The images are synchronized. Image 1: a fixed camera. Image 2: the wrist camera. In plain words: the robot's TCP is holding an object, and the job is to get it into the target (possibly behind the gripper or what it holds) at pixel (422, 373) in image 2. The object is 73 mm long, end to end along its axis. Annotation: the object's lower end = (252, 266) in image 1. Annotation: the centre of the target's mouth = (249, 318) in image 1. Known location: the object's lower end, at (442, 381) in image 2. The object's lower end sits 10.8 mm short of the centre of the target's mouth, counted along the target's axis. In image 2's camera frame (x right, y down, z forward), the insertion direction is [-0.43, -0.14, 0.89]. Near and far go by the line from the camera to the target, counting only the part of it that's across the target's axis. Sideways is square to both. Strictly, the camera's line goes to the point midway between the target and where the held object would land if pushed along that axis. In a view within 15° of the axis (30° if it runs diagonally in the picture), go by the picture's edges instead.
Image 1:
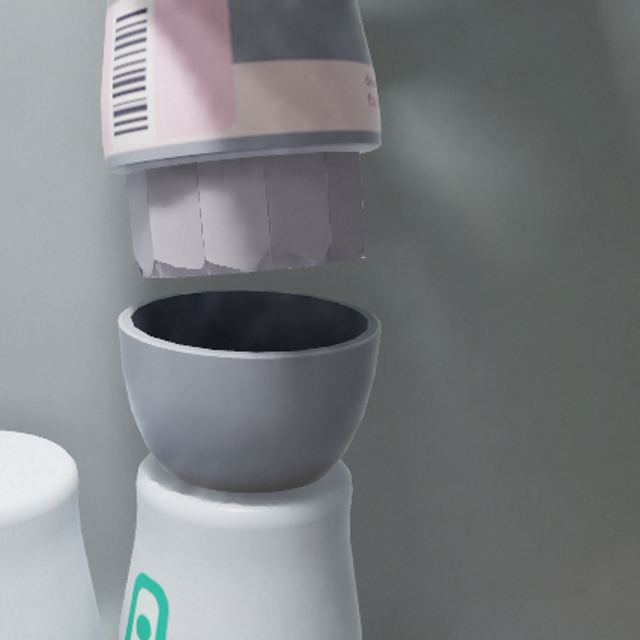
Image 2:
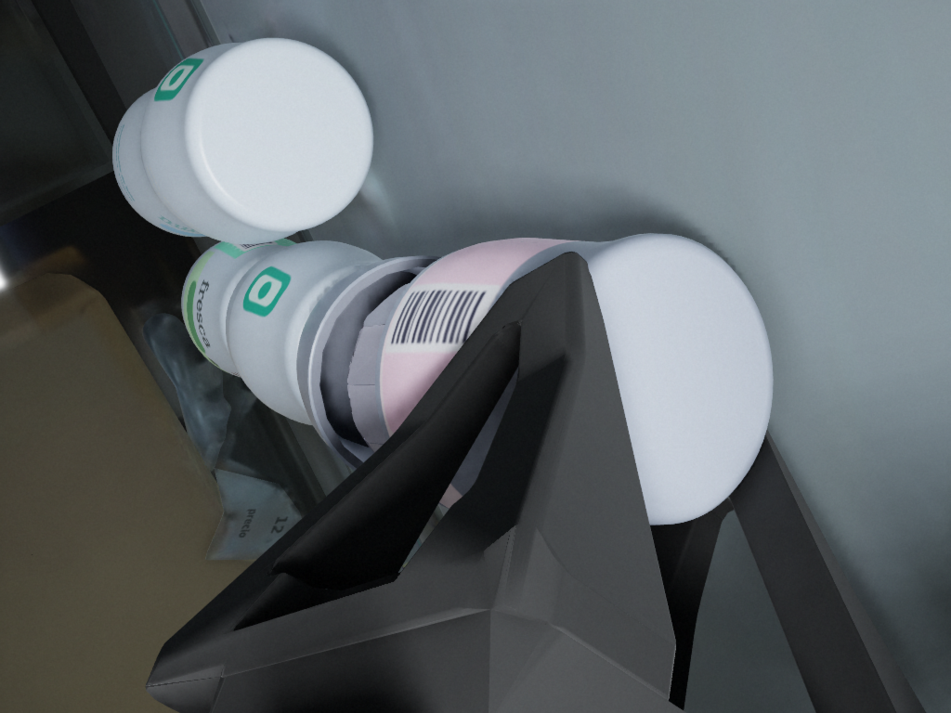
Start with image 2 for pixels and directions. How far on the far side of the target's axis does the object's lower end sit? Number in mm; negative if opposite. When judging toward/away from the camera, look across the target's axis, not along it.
+0.3
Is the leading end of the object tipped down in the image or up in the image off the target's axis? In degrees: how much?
11 degrees down
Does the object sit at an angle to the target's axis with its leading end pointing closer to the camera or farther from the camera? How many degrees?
3 degrees closer
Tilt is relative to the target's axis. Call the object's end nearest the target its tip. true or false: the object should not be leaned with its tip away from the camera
false
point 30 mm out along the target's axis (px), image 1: (253, 170)
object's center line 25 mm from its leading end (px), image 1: (241, 140)
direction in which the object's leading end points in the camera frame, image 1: [0.09, 0.99, 0.13]
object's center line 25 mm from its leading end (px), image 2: (507, 380)
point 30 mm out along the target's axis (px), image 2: (480, 395)
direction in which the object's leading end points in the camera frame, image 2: [-0.54, 0.03, 0.84]
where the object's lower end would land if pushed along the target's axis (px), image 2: (423, 374)
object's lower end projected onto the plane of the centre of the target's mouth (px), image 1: (250, 318)
